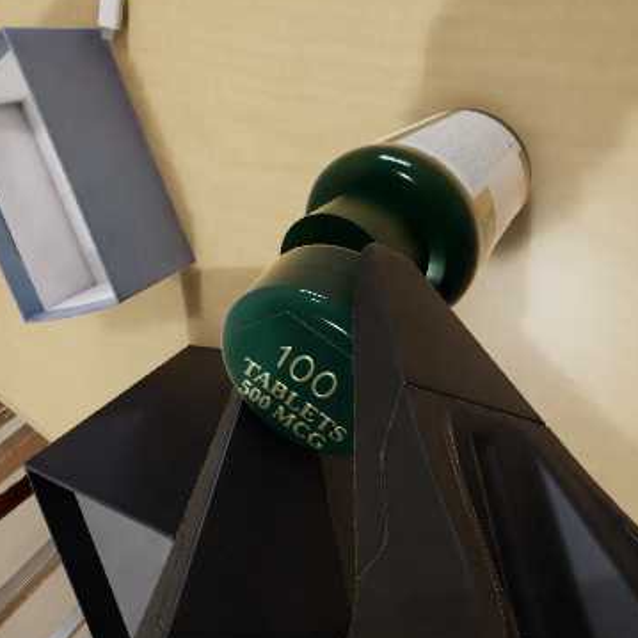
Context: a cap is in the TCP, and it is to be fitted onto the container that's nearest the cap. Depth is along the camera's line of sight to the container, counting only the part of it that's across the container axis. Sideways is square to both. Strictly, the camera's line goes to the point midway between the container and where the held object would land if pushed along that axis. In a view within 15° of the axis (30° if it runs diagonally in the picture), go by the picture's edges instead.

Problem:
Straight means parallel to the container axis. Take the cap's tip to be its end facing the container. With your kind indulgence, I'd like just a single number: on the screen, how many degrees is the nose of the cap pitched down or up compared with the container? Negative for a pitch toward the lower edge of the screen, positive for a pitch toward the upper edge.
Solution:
+11°
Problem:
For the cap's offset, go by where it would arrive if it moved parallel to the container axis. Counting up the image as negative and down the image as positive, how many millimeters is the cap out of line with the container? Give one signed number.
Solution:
+8 mm
